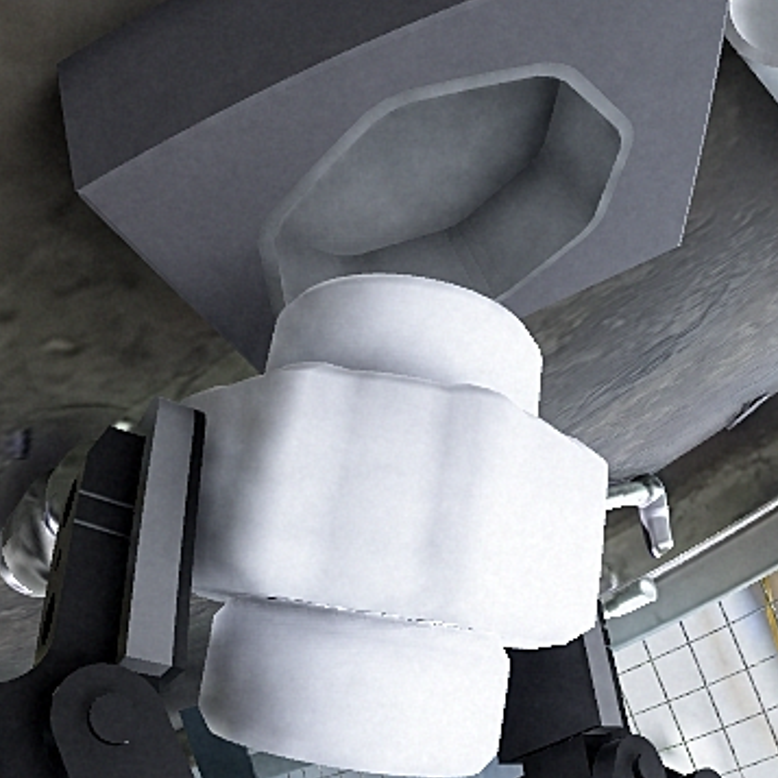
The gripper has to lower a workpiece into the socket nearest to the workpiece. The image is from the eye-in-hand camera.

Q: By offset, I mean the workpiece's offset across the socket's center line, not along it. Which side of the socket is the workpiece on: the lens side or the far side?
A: the lens side
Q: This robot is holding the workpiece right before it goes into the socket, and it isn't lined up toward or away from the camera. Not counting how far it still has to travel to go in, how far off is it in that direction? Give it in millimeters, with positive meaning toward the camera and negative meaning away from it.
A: +6.1 mm
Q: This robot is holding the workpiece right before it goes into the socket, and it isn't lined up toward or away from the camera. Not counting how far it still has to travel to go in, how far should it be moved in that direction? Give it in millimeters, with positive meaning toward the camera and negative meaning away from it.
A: -6.1 mm
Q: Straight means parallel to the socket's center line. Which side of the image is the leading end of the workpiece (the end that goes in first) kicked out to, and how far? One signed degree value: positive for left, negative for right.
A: -30°
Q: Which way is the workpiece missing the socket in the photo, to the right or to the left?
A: It's missing it to the left.
